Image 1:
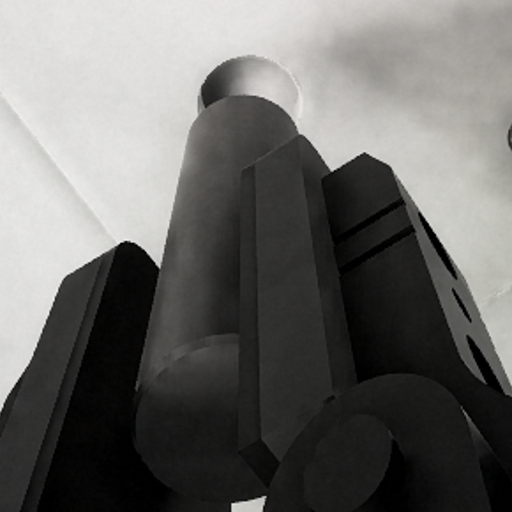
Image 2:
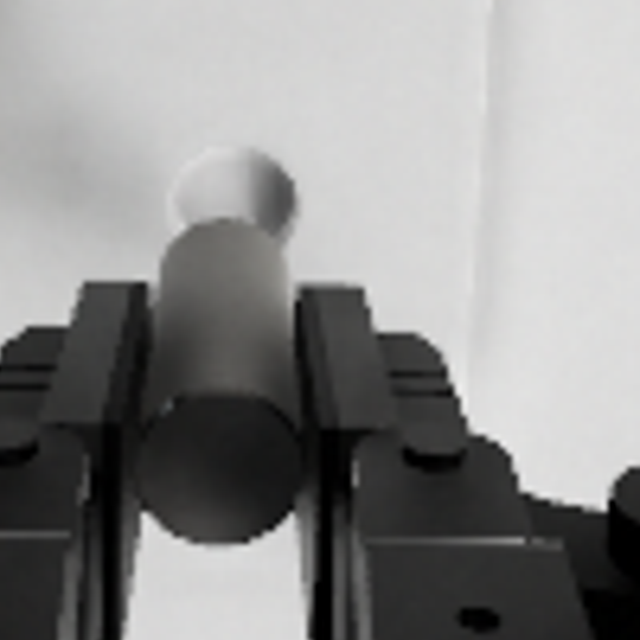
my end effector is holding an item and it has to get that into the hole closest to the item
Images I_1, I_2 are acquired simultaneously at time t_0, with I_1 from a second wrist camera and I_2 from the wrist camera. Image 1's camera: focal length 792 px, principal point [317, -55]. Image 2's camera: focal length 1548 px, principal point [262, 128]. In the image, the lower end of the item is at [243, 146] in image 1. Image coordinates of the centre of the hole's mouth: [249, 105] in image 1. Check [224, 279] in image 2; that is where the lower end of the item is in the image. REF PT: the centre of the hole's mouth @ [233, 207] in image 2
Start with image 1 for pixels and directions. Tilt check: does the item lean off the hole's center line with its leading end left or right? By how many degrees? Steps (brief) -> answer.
Leading end at [243, 146]
30 mm back along its center line: [237, 278]
If it were straight, that would be at [240, 274]
The difference has a component of 2.8 px left
At about 9.61 px/mm, that's 2.8 / 9.61 = 0.3 mm
Its rear end leans asin(0.3 / 30) = 1° that way, so its leading end points right
So: Right, 1°
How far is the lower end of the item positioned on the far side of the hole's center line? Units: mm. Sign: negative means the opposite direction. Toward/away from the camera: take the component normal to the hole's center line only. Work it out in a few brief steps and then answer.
Image 1: leading end at [243, 146], hole at [249, 105]
Image 2: leading end at [224, 279], hole at [233, 207]
Let g be the gap along the axis, d the offset away from image 1's camera, and s the offset to the right in image 1
s ≈ -0.8 mm
In image 1 it looks 5.7 mm out along the axis: 0.38 g + 0.92 d + 0.01 s = 5.7
In image 2 it looks 8.7 mm out along the axis: 0.32 g - 0.81 d - 0.5 s = 8.7
Solving: g = 20.4 mm, d = -2.2 mm
So: -2.2
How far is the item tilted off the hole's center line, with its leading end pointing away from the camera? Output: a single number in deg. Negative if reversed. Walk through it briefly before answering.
Leading end at [243, 146]
30 mm back along its center line: [237, 278]
If it were straight, that would be at [240, 274]
The difference has a component of 3.8 px away from the camera
At about 8.64 px/mm, that's 3.8 / 8.64 = 0.4 mm
Its rear end leans asin(0.4 / 30) = 1° that way, so its leading end points towards the camera
So: -1
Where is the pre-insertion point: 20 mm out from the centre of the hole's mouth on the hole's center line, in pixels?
[249, 160]
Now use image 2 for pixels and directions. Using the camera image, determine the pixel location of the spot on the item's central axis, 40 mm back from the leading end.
[220, 426]
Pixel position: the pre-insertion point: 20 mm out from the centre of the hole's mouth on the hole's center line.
[229, 259]
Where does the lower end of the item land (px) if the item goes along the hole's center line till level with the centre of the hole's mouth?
[228, 224]
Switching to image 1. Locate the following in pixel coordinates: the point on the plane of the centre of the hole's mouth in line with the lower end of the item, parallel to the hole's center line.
[245, 92]
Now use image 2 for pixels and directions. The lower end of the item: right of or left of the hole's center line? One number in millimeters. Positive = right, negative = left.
-0.5
